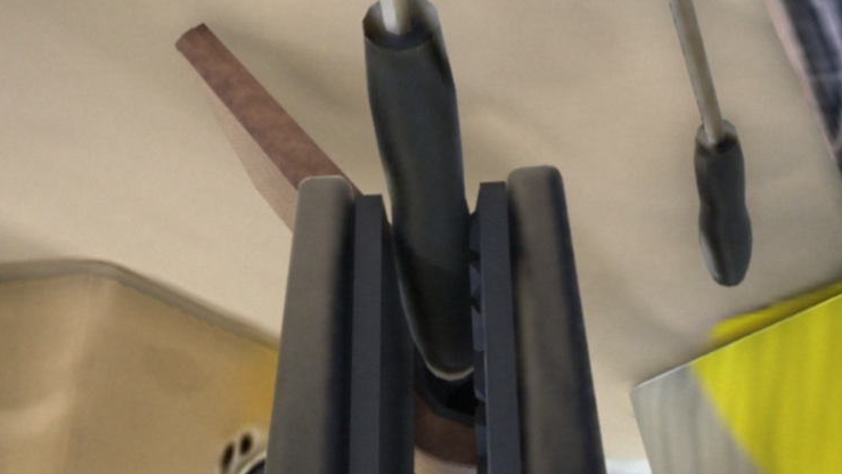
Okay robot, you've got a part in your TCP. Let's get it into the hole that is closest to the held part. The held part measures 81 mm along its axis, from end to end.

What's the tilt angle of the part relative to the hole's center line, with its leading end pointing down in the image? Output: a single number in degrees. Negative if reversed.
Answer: 12
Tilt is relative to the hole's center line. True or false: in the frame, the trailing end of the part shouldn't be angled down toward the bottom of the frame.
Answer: False
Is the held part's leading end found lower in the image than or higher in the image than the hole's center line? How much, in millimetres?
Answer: 0.5 mm lower
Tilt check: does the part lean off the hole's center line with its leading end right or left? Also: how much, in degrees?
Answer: 0°
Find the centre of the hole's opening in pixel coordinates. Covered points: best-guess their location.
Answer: (475, 357)
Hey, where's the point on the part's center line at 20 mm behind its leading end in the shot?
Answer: (434, 244)
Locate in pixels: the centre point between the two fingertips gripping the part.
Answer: (441, 256)
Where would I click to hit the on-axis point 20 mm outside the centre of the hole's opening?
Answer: (464, 296)
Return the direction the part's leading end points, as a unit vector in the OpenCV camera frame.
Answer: [0.12, 0.57, 0.82]
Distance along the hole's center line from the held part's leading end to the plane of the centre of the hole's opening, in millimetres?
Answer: Hard to tell from nearly end-on: roughly 0 to 6 mm. A look from the side would settle it.
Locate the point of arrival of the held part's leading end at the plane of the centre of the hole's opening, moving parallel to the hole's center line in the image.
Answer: (453, 363)
